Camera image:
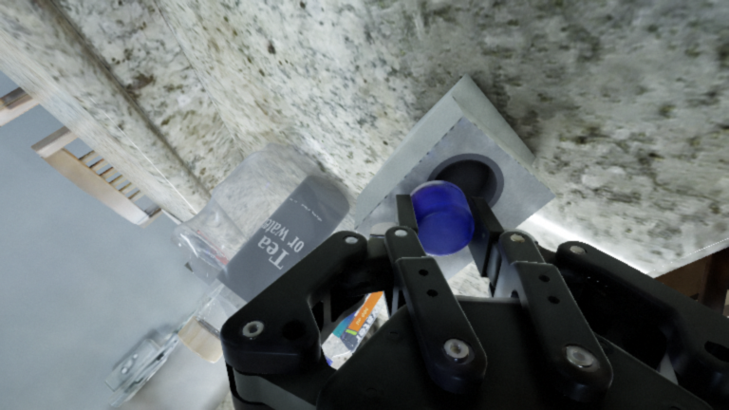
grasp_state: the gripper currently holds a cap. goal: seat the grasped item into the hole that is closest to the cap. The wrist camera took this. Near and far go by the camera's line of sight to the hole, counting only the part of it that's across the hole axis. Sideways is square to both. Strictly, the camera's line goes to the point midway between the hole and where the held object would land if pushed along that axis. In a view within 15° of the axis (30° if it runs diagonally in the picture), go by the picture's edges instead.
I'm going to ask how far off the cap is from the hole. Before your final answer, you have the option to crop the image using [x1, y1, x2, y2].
[320, 150, 500, 330]
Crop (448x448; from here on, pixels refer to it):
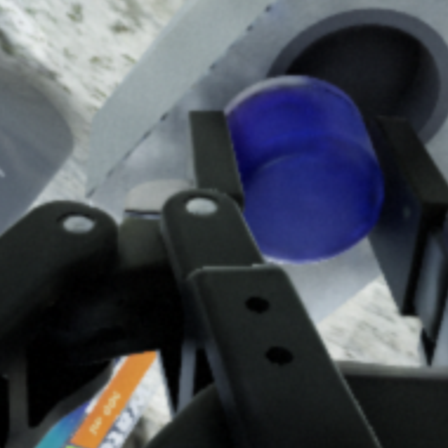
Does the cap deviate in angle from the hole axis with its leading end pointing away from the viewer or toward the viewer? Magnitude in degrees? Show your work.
If it were straight, the cap would be seen about 34° from end-on
It's seen about 33° from end-on
Its rear end leans 34 - 33 = 1° toward the viewer, so its leading end points away from the viewer
Answer: away, 1°
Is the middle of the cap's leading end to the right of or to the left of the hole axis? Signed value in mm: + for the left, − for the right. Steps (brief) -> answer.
Leading end at x=287, y=141, hole at x=358, y=96
Gap along the axis ≈ 3.5 mm
Pushed straight in, it lands at x=284, y=132
Its miss has a component of 80.7 px to the left
Scale that way ≈ 5.0 px/mm
Offset = 80.7 / 5.0 = 16.1 mm
Answer: 16.1
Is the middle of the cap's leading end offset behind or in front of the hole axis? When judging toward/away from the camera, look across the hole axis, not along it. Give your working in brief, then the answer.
Leading end at x=287, y=141, hole at x=358, y=96
Gap along the axis ≈ 3.5 mm
Pushed straight in, it lands at x=284, y=132
Its miss has a component of 10.8 px away from the viewer
Scale that way ≈ 4.07 px/mm
Offset = 10.8 / 4.07 = 2.7 mm
Answer: behind
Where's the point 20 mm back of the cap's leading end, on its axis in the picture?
x=301, y=198
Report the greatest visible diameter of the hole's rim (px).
166 px
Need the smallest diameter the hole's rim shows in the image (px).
134 px
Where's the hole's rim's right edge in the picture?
x=438, y=70
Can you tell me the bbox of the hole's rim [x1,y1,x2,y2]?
[277, 24, 440, 161]
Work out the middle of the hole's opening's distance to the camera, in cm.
17.8 cm
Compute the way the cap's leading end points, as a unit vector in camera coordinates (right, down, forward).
[0.05, -0.52, 0.85]
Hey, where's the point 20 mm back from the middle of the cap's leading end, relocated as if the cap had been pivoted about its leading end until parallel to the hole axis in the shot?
x=302, y=200
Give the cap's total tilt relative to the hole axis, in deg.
1°
